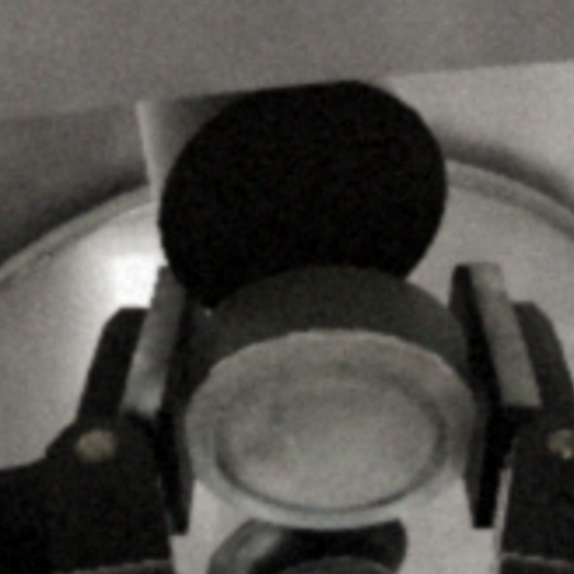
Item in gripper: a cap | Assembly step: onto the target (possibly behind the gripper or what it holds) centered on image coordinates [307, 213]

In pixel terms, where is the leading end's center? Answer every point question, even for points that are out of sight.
(328, 374)
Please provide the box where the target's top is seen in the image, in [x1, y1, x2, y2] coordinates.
[156, 76, 447, 330]
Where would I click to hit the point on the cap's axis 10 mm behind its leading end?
(330, 428)
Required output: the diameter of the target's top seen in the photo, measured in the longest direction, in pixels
296
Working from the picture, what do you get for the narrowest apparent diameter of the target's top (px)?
242
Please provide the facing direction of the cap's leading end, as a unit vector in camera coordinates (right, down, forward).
[-0.02, -0.63, 0.78]
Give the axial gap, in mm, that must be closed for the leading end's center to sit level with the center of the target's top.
8.5 mm
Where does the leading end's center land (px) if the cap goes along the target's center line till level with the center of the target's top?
(315, 337)
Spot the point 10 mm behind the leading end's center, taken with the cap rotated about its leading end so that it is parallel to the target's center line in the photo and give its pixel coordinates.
(346, 423)
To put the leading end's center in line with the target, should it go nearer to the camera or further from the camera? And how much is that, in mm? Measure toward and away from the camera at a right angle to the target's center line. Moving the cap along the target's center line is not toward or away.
21.4 mm nearer
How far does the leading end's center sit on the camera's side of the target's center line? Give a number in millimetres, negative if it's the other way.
-21.4
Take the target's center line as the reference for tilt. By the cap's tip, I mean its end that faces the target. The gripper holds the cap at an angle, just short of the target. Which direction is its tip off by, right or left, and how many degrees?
Right, 13 degrees
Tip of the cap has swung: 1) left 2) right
2
